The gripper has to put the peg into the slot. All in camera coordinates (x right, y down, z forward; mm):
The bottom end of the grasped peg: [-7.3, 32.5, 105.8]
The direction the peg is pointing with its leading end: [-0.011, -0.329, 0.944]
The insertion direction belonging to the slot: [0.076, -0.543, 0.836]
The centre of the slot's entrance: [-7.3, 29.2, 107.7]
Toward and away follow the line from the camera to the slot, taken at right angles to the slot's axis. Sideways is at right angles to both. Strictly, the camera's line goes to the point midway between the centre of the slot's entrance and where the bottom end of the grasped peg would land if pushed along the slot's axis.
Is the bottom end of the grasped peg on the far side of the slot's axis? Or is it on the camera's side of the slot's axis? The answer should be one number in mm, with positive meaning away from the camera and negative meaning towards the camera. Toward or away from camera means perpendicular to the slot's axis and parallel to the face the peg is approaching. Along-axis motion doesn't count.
1.7

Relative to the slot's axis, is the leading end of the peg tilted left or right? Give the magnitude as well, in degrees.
2.7 degrees left

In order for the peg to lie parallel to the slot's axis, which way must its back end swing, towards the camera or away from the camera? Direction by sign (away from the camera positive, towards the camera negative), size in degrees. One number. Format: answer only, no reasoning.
14.4

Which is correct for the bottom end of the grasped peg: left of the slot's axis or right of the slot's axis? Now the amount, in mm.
0.5 mm right
